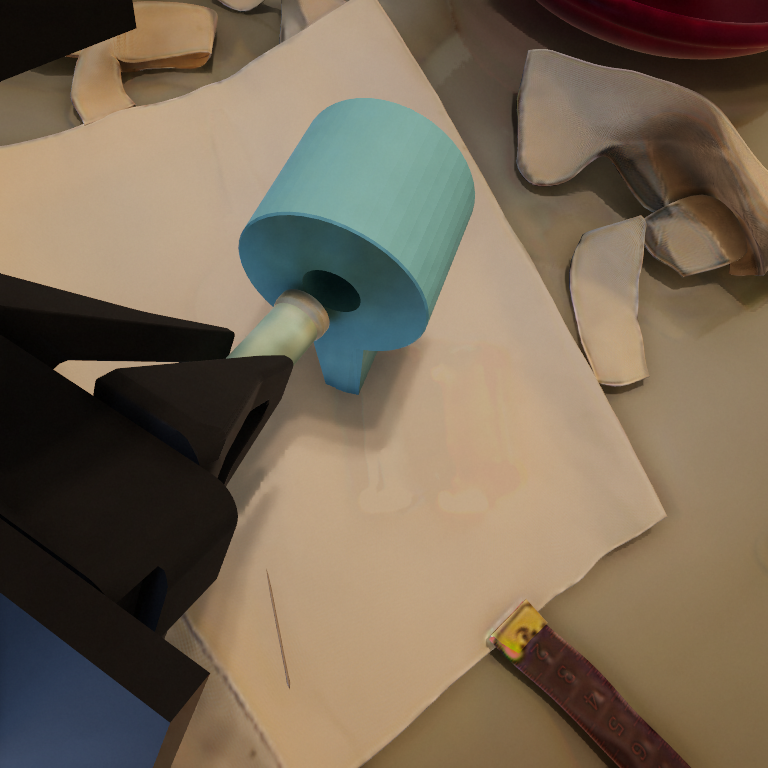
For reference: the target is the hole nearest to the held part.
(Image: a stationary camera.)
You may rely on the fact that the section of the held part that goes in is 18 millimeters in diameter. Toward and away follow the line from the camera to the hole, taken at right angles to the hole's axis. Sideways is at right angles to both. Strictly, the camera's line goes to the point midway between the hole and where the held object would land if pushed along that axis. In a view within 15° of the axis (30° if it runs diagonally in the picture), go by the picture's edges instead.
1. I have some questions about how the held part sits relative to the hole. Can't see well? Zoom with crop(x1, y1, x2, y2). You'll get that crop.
crop(220, 220, 400, 400)
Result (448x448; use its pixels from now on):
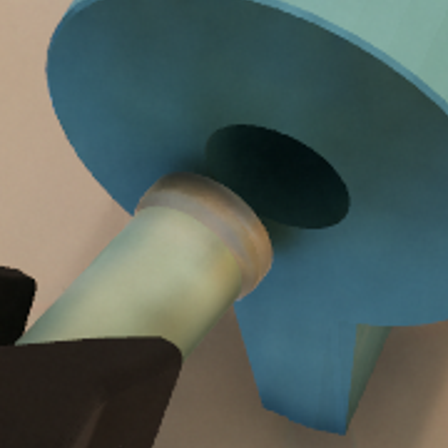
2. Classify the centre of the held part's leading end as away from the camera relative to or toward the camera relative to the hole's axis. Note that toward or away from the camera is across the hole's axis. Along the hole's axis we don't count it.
Away
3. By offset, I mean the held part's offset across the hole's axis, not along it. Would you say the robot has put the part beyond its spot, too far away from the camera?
Yes
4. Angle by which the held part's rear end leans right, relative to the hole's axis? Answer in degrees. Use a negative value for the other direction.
-11
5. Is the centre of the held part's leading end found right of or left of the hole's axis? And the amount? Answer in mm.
4.2 mm left
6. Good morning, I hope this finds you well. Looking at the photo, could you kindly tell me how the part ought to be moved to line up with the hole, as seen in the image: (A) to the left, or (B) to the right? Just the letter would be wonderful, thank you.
B
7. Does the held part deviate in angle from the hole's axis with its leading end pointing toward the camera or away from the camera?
Away
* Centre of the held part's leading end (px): (215, 223)
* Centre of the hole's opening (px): (277, 178)
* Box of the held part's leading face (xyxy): [156, 166, 275, 277]
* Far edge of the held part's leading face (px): (197, 257)
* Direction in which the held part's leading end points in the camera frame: [0.48, -0.70, 0.54]
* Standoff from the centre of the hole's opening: 2.7 mm
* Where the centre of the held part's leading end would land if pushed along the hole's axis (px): (224, 207)
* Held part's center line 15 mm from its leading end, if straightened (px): (166, 317)
